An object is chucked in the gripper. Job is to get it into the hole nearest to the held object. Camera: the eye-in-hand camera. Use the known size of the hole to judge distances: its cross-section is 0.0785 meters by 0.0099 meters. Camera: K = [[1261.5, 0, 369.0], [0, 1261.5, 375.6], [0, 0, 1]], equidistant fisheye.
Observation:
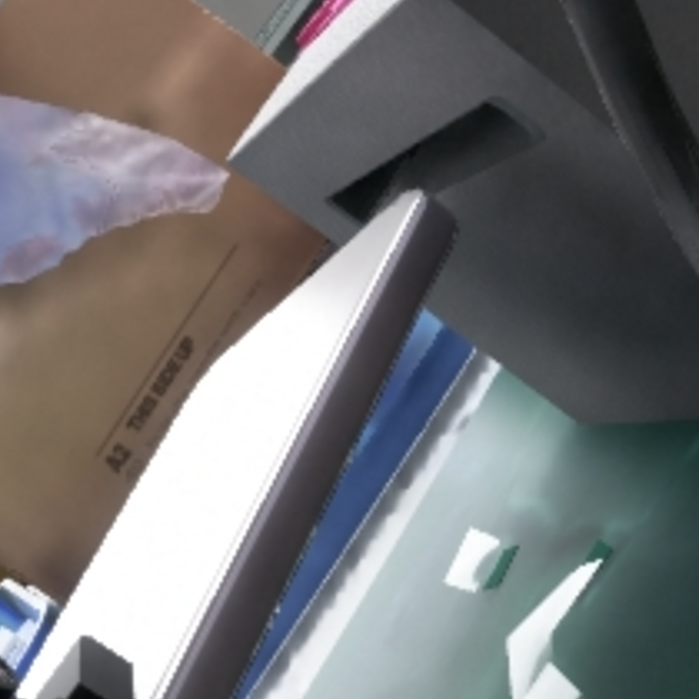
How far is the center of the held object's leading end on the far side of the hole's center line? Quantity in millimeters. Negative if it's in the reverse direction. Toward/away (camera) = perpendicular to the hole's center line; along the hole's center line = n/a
-2.9
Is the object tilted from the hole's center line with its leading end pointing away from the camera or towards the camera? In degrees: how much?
24.6° away
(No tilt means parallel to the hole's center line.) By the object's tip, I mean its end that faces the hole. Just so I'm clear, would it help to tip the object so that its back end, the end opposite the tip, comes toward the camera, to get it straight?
No
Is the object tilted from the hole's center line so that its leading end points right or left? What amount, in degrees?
3.0° left
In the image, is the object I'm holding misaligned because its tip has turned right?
No
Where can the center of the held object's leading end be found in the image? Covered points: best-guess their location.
(323, 296)
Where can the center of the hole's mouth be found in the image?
(417, 173)
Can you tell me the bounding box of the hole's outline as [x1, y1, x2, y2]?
[327, 99, 540, 226]
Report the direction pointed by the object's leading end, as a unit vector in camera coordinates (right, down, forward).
[0.35, -0.71, 0.61]
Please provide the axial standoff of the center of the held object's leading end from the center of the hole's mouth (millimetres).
29.3
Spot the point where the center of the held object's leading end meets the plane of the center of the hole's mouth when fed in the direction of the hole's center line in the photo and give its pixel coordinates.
(410, 161)
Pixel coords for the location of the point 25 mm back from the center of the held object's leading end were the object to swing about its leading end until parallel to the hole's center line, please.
(244, 419)
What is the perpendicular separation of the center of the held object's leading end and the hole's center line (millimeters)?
3.6
